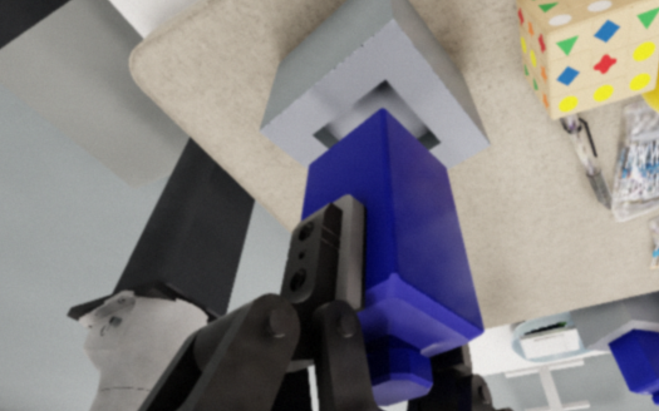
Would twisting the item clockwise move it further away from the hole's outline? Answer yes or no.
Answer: No
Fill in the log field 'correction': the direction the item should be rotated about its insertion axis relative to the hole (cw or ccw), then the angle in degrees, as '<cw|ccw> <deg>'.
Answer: cw 3
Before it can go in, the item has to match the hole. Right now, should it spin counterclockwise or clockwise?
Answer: clockwise
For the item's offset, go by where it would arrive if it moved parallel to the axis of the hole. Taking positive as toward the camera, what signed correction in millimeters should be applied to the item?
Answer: -12 mm
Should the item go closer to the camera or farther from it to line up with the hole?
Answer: Farther
